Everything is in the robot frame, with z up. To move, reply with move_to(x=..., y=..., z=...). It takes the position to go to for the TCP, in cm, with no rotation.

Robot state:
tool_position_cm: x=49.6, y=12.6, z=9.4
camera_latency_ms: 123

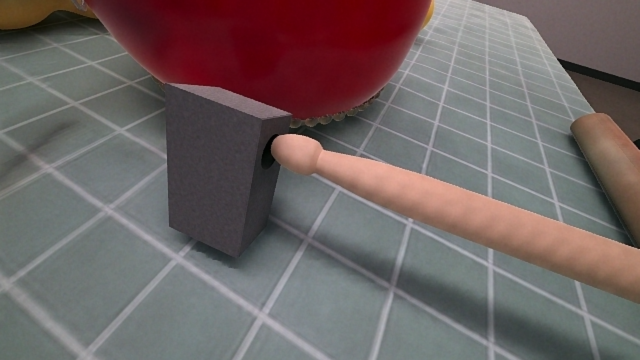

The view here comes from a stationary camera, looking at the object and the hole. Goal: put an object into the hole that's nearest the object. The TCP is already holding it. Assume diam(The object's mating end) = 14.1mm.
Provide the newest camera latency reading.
123 ms
